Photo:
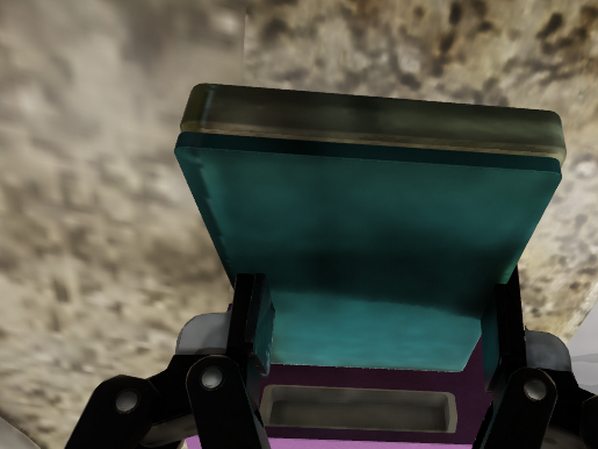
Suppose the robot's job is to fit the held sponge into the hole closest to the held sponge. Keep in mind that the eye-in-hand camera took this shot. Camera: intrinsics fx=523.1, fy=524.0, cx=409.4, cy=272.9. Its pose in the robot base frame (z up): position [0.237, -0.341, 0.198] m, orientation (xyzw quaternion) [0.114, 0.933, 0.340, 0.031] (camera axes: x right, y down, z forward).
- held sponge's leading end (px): [367, 348]
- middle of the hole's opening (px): [360, 408]
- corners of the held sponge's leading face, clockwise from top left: [272, 323], [462, 332], [464, 373], [266, 364]
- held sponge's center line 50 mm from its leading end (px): [370, 286]
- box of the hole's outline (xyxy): [264, 385, 451, 431]
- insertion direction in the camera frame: [-0.11, 0.76, 0.64]
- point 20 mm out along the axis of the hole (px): [363, 378]
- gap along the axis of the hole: 38.2 mm
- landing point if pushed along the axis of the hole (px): [362, 407]
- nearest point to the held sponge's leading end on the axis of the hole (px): [365, 348]
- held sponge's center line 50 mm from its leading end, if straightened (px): [377, 243]
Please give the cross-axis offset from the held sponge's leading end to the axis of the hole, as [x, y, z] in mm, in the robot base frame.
[0.8, -0.3, 0.3]
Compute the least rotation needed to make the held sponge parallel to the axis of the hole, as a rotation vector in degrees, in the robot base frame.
[19, -7, -1]
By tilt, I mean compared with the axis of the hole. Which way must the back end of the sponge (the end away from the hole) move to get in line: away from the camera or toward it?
Away from the camera
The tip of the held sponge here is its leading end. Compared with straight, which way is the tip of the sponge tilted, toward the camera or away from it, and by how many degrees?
Away from the camera, 20°
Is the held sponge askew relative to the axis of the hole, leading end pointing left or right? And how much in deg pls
right, 1 degree
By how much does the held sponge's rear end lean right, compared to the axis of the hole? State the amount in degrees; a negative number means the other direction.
-1
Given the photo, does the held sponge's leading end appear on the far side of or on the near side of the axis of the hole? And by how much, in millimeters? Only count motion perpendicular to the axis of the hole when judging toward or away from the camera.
far side, 0.3 mm
